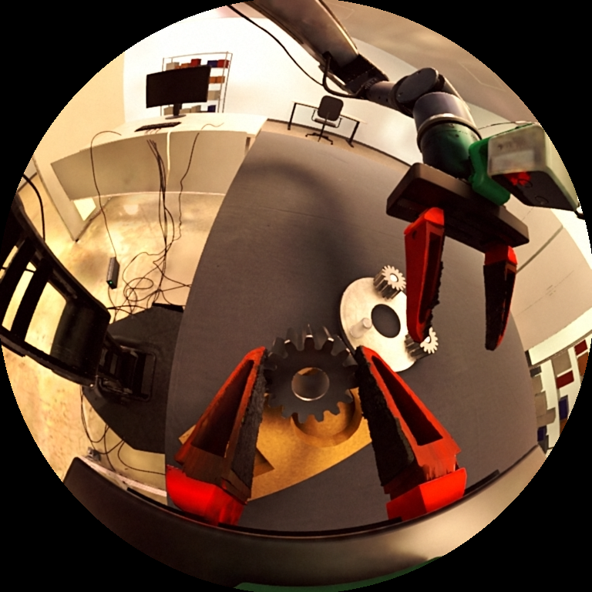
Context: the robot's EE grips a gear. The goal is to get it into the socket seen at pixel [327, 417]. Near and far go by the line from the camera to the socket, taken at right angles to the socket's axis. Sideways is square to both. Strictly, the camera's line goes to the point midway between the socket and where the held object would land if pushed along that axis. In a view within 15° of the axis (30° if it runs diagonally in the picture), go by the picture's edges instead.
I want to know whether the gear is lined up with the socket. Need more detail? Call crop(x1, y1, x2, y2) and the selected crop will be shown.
crop(190, 110, 530, 450)
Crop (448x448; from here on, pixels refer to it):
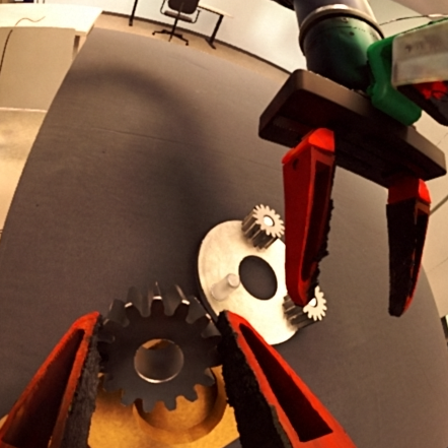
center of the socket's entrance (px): (181, 404)
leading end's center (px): (155, 332)
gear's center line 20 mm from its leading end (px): (158, 354)
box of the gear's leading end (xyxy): [103, 281, 206, 377]
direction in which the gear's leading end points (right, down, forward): [0.01, -0.06, 1.00]
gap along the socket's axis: 8.5 mm
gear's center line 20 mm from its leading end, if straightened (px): (160, 339)
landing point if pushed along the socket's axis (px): (153, 330)
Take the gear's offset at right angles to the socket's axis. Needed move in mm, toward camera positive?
-37.1 mm
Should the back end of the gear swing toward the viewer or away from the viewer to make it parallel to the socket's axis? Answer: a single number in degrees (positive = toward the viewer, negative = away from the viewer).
13
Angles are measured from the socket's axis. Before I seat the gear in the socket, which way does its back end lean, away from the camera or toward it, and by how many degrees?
Away from the camera, by 13 degrees.
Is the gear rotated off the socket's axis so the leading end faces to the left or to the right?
right
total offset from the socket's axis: 37.3 mm
